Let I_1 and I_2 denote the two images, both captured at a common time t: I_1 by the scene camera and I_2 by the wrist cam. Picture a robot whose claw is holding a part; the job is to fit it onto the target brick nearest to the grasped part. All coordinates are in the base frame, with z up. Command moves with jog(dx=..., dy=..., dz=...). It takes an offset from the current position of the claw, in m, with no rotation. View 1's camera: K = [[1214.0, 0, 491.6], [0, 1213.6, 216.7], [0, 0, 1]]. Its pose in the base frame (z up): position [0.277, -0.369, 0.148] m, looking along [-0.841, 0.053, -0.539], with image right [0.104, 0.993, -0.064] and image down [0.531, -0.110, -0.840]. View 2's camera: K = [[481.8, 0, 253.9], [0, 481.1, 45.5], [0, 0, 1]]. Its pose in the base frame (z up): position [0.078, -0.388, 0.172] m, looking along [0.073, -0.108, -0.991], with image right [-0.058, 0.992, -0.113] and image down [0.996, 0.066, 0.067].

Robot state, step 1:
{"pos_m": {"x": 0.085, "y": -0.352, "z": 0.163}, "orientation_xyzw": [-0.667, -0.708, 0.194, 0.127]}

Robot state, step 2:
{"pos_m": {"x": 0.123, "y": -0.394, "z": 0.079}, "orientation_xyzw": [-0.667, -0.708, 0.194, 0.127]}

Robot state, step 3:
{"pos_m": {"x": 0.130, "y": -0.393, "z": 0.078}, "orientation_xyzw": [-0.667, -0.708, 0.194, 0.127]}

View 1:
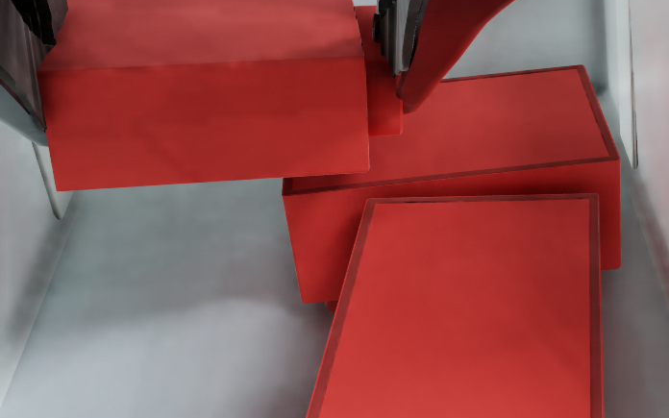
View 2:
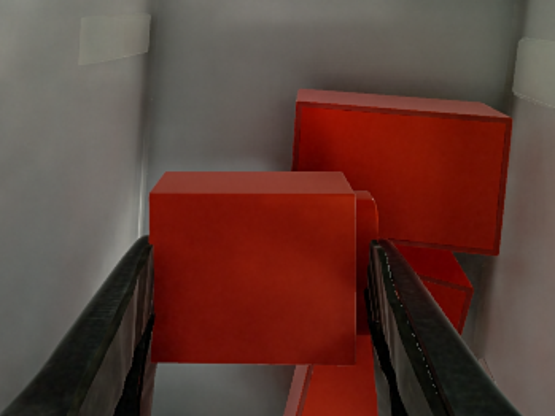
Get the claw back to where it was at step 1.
jog(dx=-0.045, dy=0.041, dz=0.085)
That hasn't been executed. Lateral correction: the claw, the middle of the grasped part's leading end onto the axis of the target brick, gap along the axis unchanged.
jog(dx=-0.014, dy=0.031, dz=0.000)
